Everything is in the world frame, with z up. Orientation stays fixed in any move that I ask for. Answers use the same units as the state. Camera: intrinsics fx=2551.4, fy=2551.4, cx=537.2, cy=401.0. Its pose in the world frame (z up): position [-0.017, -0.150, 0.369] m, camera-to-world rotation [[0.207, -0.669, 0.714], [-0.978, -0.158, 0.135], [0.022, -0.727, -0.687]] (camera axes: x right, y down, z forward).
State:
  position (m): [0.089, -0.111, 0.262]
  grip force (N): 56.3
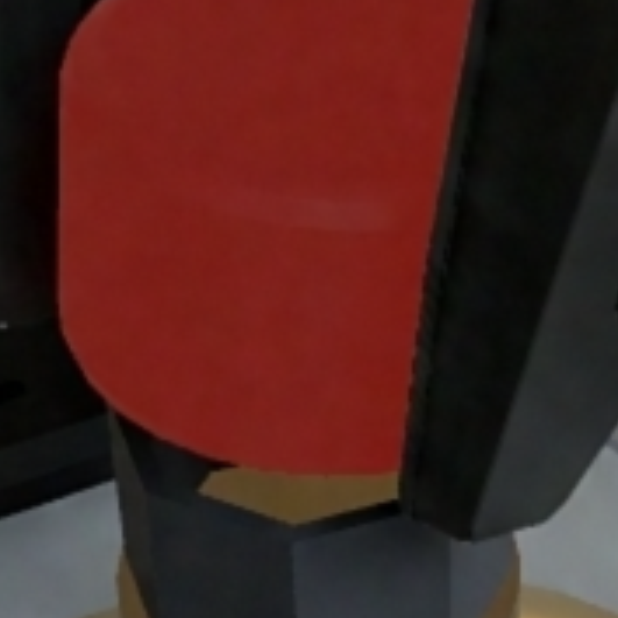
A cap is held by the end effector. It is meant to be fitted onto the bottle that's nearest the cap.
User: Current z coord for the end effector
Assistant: 0.262

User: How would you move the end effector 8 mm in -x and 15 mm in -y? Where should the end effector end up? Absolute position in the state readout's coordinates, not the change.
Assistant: [0.081, -0.126, 0.262]

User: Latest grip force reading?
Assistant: 56.3 N

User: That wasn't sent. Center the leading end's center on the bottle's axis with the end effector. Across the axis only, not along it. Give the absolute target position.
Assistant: [0.089, -0.111, 0.262]
